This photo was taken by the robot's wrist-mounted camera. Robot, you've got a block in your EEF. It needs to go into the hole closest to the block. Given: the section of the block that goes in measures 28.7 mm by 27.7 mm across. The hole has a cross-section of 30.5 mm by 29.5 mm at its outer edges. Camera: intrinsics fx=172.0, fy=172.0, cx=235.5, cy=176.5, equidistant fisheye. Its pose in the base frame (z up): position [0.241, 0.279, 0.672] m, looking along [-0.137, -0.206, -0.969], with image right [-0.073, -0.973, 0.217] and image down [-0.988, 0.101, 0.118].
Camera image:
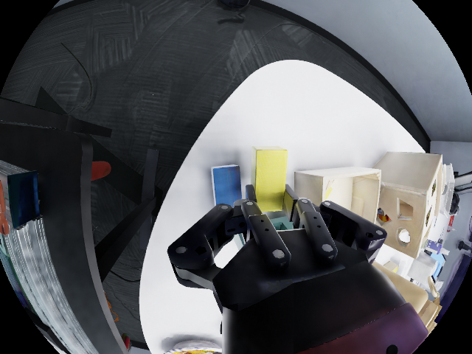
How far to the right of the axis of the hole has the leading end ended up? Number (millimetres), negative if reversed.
-12.7

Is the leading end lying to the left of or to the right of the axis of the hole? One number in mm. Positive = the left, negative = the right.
+12.7

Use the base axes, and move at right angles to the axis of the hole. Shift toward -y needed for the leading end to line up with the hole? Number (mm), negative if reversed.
+10.1

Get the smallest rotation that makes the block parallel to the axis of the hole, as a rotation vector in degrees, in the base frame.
[0, -3, 1]

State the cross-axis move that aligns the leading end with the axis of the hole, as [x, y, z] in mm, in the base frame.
[-1.9, -10.1, 8.1]

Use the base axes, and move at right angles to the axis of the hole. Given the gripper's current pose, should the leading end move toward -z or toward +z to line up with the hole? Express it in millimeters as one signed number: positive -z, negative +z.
-8.1

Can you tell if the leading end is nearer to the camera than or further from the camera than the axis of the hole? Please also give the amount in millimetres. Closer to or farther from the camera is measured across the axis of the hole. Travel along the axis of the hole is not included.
3.0 mm further

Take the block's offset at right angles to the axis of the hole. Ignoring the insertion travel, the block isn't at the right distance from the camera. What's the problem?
It's too far from the camera.

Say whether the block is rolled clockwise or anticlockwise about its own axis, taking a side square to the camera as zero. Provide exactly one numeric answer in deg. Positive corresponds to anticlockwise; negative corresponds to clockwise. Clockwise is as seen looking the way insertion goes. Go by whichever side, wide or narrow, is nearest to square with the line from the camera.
+14

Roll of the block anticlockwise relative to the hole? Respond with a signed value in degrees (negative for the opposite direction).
-10

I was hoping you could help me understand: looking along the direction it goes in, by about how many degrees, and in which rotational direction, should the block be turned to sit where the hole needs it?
10° counterclockwise

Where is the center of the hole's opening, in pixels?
[275, 231]

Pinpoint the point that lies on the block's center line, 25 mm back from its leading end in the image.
[267, 182]

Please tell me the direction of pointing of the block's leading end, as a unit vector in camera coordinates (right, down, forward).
[0.01, 0.96, 0.30]

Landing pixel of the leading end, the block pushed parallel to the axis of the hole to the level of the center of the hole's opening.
[264, 228]

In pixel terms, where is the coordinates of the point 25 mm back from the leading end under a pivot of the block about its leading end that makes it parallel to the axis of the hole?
[267, 183]
